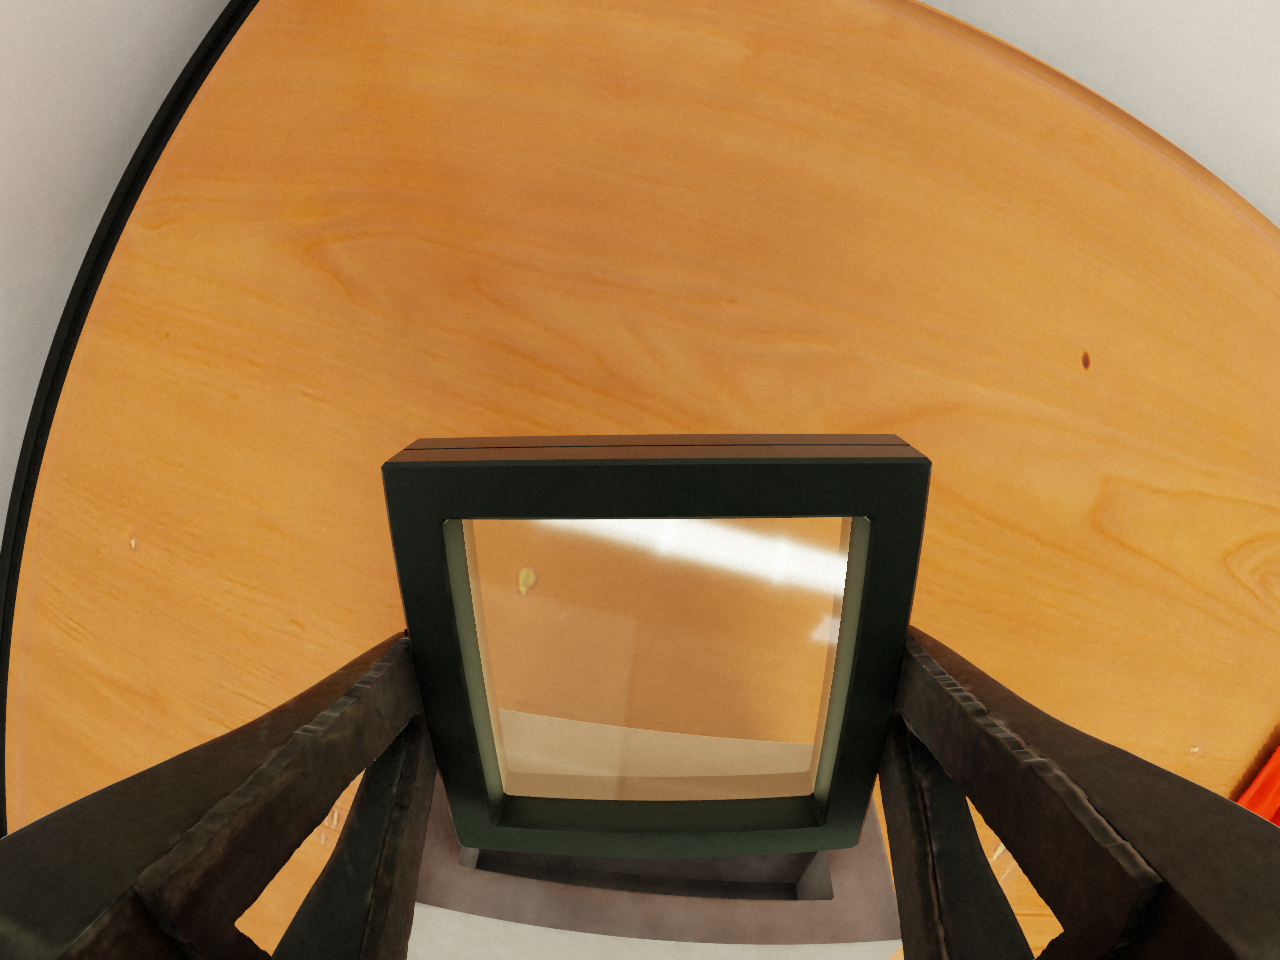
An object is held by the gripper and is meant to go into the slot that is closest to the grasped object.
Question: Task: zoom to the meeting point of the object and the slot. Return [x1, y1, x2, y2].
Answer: [190, 220, 930, 960]
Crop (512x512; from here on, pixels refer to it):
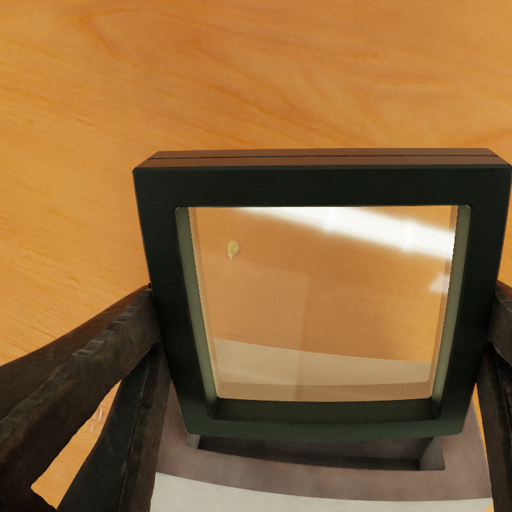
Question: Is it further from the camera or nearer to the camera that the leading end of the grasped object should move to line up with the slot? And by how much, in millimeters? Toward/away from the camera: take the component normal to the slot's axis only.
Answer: Further, 0.6 mm
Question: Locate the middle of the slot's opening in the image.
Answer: (319, 442)
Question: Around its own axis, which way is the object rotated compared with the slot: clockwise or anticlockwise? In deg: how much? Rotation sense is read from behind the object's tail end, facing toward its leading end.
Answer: Anticlockwise, 0.6°
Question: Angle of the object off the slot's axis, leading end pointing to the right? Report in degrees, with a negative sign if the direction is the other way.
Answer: +10.3
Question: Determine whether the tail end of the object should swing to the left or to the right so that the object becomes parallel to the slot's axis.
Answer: Right
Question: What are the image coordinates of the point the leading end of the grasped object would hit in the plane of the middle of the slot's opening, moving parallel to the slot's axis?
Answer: (318, 444)
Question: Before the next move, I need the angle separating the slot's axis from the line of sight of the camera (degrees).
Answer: 30.8°
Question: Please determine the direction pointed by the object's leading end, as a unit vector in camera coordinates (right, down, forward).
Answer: [0.02, 0.95, 0.30]
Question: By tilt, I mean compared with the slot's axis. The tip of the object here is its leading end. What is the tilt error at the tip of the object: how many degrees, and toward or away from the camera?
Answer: 7.4° toward the camera
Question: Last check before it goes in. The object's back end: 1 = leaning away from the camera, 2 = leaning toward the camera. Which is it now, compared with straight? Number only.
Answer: 1
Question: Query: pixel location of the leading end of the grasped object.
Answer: (324, 423)
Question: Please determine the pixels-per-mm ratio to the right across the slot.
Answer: 3.6
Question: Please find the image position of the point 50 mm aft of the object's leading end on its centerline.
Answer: (323, 252)
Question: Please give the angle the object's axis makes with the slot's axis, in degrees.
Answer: 12.6°
